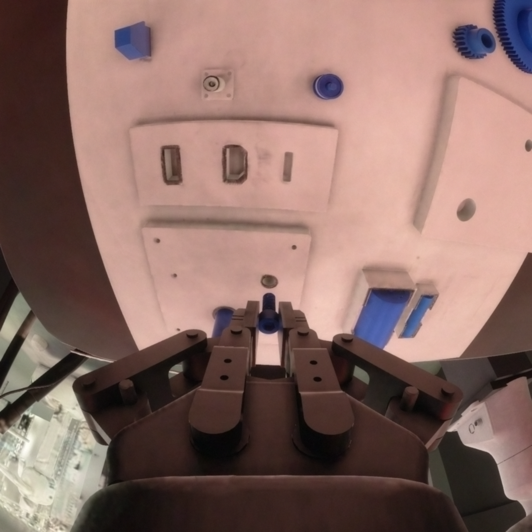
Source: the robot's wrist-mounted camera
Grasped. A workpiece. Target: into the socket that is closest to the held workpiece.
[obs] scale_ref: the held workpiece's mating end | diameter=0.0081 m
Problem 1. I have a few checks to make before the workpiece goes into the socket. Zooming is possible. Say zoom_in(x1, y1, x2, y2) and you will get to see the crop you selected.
zoom_in(220, 250, 320, 350)
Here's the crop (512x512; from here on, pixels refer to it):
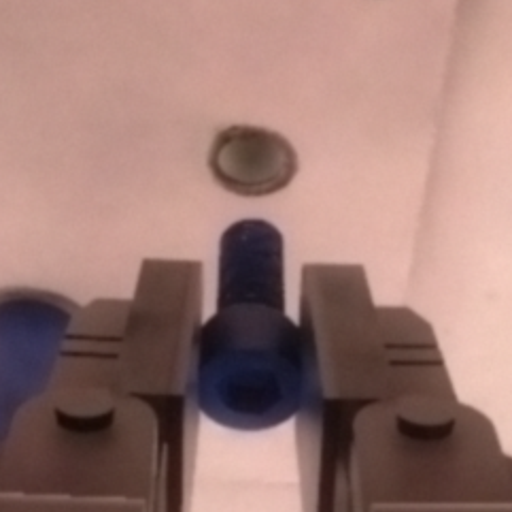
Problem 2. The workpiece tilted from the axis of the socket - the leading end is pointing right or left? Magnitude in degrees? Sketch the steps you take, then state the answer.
Leading end at (251, 242)
20 mm back along its center line: (250, 345)
If it were straight, that would be at (248, 359)
The difference has a component of 1.2 px right
At about 8.64 px/mm, that's 1.2 / 8.64 = 0.1 mm
Its tail end leans asin(0.1 / 20) = 0° that way
Final answer: 0°
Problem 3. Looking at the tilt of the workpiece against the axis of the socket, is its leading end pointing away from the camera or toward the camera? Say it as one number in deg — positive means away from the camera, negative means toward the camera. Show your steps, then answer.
If it were straight, the workpiece would be seen about 43° from end-on
It's seen about 36° from end-on
Its tail end leans 43 - 36 = 7° toward the camera, so its leading end points away from the camera
Final answer: 7
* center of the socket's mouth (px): (250, 161)
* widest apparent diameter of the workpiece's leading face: 64 px
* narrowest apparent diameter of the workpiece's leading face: 51 px
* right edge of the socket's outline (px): (283, 162)
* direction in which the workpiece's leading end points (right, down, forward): [0.02, -0.49, 0.87]
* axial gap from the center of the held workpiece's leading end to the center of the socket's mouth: 15.9 mm
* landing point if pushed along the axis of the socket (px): (253, 162)
